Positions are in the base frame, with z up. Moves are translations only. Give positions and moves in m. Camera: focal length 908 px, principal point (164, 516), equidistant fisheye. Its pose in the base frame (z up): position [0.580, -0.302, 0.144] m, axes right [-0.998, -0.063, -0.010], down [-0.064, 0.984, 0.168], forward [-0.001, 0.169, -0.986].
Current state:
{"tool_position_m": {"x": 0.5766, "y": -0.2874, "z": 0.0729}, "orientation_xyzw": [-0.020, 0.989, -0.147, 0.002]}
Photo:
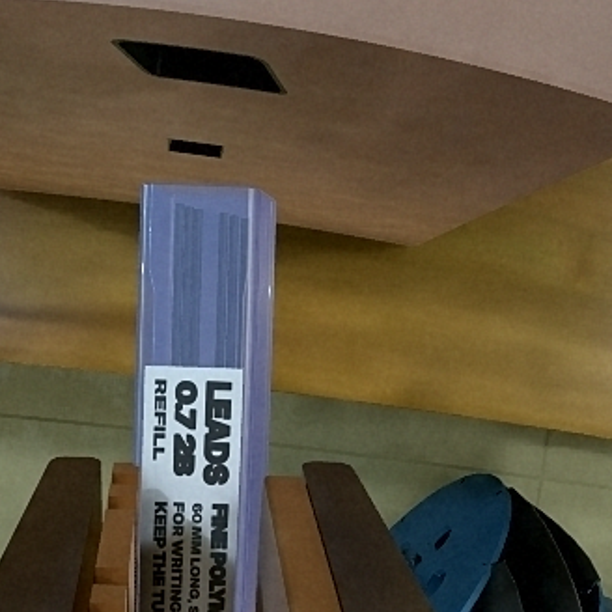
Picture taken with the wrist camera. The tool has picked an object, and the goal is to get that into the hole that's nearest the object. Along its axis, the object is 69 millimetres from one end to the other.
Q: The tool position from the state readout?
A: {"x": 0.5766, "y": -0.2874, "z": 0.0729}
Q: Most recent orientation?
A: [-0.020, 0.989, -0.147, 0.002]
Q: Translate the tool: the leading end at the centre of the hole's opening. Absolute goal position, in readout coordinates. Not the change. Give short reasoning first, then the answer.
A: Now at {"x": 0.5766, "y": -0.2874, "z": 0.0729}
Move by {"x": 0.0011, "y": -0.0109, "z": -0.0021}
x: 0.5766 + 0.0011 = 0.5777
y: -0.2874 - 0.0109 = -0.2983
z: 0.0729 - 0.0021 = 0.0708
Final answer: {"x": 0.5777, "y": -0.2983, "z": 0.0708}
